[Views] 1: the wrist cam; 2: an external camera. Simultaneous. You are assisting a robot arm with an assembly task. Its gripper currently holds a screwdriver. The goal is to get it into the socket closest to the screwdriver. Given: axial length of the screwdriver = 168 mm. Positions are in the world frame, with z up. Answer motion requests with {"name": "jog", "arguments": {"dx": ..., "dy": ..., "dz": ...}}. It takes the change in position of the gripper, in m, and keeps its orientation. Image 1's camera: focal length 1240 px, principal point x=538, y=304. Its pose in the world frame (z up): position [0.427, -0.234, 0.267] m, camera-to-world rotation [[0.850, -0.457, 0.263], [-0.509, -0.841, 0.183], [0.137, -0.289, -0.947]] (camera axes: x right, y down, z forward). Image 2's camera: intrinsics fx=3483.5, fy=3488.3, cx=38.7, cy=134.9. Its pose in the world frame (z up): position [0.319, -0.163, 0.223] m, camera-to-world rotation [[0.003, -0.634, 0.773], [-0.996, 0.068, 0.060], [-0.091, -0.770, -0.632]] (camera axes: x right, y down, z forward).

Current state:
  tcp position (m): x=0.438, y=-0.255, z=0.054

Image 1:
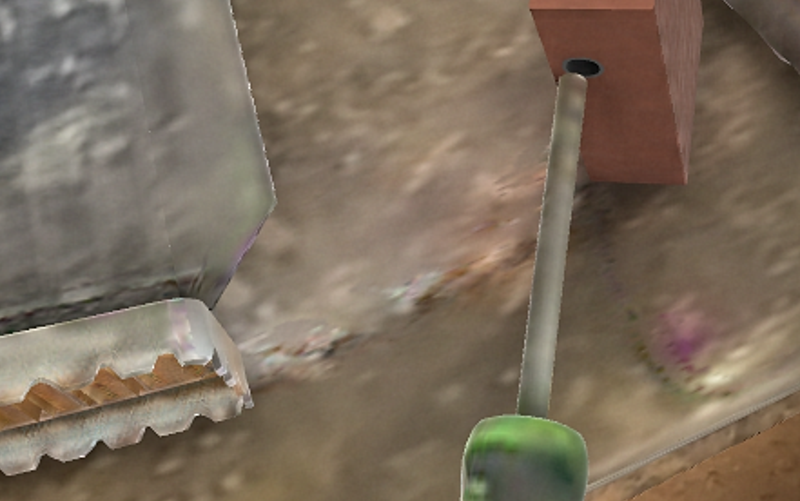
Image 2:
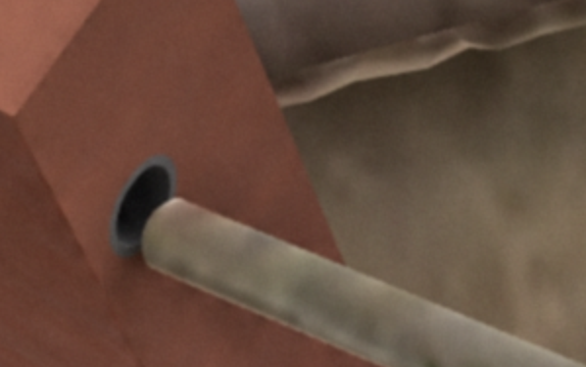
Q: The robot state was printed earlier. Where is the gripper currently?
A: x=0.438, y=-0.255, z=0.054

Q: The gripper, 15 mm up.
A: {"name": "jog", "arguments": {"dx": 0.000, "dy": 0.000, "dz": 0.015}}

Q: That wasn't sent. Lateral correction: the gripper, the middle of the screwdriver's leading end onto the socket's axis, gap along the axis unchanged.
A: {"name": "jog", "arguments": {"dx": 0.001, "dy": -0.001, "dz": 0.000}}
